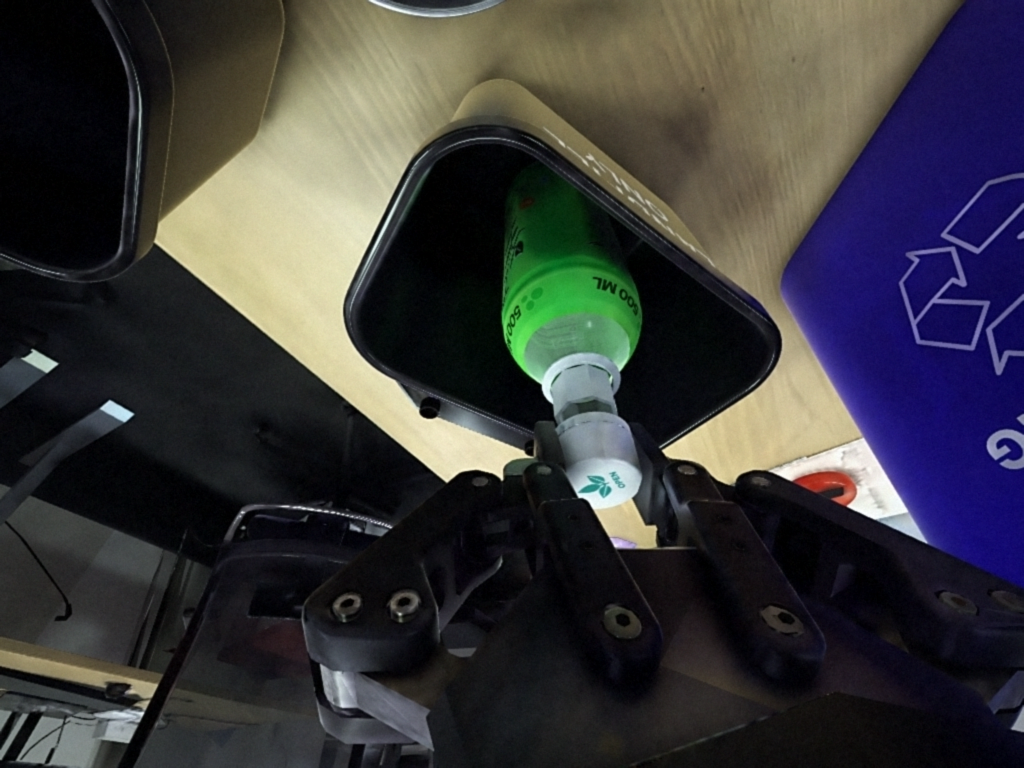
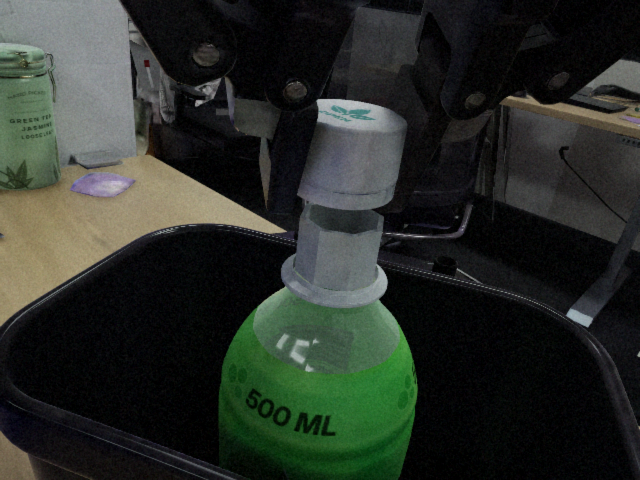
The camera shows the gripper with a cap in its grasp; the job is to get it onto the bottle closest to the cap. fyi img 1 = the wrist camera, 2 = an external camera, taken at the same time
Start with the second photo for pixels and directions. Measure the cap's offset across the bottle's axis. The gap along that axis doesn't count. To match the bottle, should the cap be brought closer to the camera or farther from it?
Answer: Closer
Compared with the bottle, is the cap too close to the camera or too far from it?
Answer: Too far
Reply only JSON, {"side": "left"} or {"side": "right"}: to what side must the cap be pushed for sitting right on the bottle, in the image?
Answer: {"side": "right"}
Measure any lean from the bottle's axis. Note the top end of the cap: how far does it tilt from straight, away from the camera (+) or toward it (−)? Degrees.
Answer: -2°
